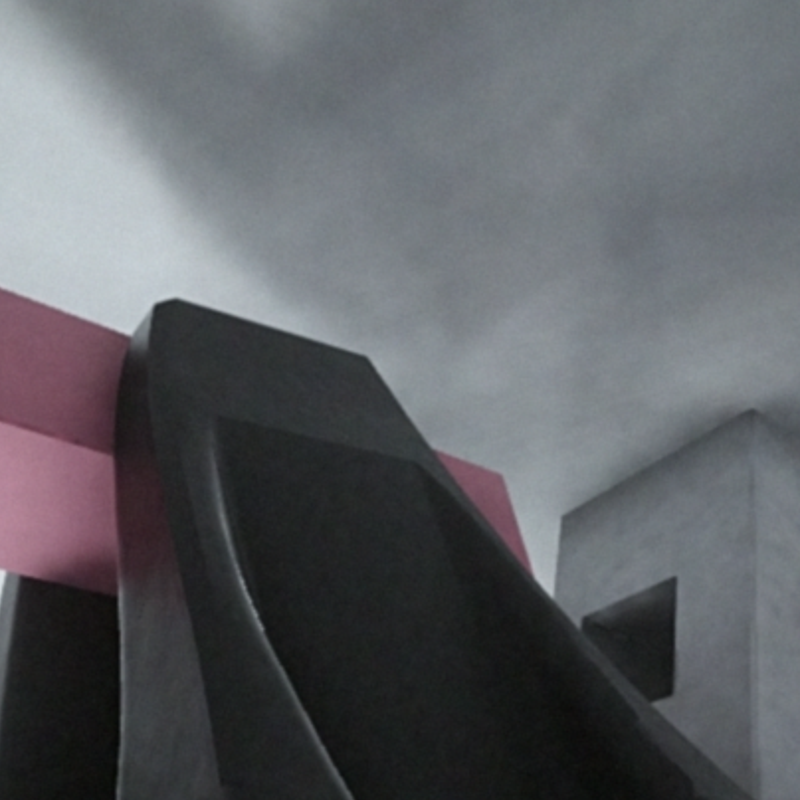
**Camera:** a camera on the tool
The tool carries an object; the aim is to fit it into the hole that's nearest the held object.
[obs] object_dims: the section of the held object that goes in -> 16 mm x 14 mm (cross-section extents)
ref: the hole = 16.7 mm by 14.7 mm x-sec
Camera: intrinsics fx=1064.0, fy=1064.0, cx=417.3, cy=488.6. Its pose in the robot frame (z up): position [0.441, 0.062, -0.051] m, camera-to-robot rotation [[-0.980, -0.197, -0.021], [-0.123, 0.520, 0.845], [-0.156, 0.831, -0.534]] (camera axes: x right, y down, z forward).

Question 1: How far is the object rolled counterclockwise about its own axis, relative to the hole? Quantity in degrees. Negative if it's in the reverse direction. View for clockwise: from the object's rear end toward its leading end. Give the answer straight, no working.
18

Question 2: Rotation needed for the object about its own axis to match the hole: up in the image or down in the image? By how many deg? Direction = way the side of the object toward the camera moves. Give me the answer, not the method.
Down, 18 degrees

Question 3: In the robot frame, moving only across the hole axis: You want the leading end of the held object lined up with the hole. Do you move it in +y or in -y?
+y

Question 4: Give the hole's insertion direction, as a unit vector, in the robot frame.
[-0.90, 0.43, 0.00]

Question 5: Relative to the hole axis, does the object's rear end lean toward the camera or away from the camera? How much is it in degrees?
Toward, 10 degrees

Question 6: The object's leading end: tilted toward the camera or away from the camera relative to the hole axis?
Away

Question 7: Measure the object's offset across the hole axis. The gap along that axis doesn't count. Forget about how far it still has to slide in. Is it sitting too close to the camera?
Yes

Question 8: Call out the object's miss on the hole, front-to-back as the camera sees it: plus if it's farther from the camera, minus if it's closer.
-6.4 mm

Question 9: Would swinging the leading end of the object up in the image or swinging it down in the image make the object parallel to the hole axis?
Down

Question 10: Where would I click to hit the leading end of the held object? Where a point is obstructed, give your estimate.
(470, 572)

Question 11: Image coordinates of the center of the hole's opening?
(623, 653)

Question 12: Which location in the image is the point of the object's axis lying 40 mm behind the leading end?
(91, 458)

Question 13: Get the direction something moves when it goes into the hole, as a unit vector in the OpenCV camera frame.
[0.83, 0.40, 0.39]

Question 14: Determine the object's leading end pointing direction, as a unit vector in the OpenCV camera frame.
[0.80, 0.27, 0.54]

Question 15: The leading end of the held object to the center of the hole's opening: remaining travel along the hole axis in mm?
25.8 mm

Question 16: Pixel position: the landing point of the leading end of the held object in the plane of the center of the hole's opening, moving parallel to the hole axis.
(659, 659)
